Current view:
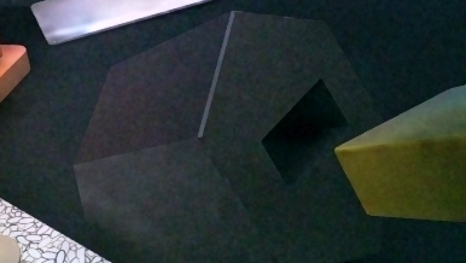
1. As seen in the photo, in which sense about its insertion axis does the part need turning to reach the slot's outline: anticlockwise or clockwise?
anticlockwise
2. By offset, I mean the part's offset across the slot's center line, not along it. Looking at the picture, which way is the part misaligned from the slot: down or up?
Down
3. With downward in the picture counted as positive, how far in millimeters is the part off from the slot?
+5.8 mm
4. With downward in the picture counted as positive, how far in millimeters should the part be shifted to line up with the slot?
-5.8 mm
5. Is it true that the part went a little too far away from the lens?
No
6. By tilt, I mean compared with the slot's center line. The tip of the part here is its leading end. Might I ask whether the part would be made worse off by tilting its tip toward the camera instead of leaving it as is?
No
